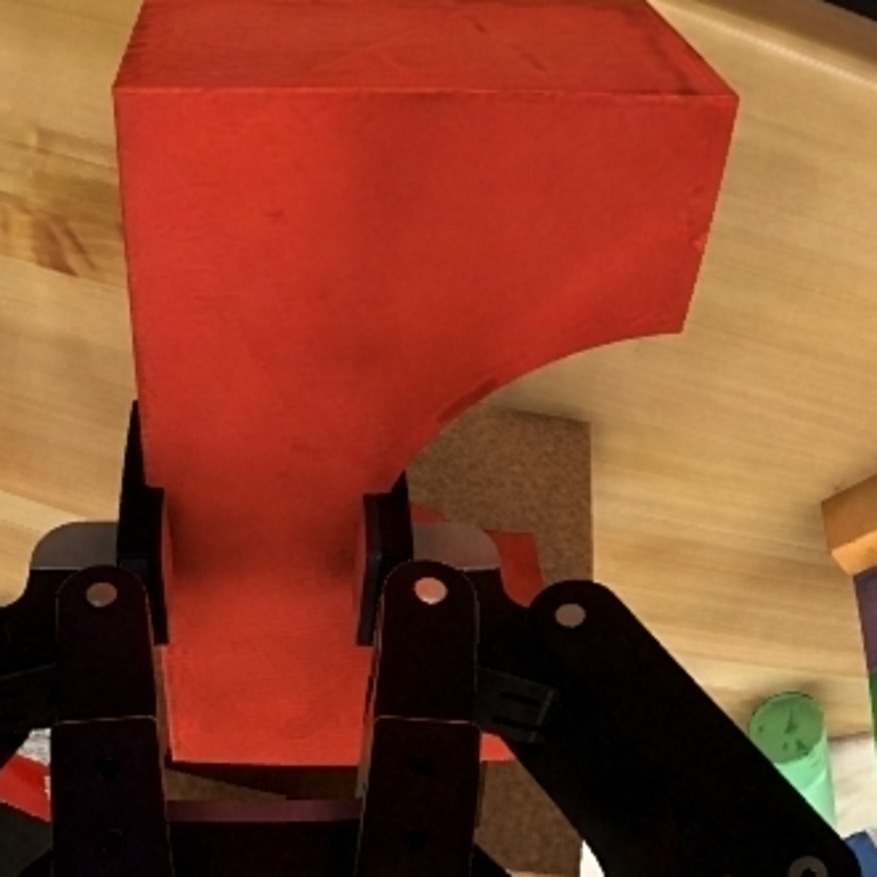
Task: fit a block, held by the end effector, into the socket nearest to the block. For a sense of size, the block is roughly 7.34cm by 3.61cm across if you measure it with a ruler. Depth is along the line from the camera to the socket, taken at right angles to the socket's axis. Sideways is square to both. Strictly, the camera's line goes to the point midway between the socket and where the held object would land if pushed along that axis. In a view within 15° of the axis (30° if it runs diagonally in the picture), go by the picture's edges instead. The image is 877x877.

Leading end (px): [348, 695]
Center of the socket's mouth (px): [332, 728]
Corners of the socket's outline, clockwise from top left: [195, 626], [495, 684], [479, 828], [153, 765]
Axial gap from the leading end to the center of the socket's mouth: 19.9 mm
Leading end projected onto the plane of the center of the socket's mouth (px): [333, 727]
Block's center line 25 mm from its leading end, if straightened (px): [370, 646]
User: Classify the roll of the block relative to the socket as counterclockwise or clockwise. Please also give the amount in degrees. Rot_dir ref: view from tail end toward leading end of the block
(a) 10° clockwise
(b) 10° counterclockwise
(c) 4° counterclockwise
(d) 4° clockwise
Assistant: b
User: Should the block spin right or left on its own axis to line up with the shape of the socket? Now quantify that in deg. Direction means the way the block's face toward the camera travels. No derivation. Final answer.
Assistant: 10° left
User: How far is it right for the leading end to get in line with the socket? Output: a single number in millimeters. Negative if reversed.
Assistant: 0.0
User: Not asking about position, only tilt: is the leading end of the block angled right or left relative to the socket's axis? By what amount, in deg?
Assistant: 8° right
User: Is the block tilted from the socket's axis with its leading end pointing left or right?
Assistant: Right
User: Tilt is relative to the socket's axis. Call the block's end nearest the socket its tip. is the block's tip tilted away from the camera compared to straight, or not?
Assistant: no
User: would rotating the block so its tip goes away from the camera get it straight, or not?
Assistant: yes
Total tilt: 10°
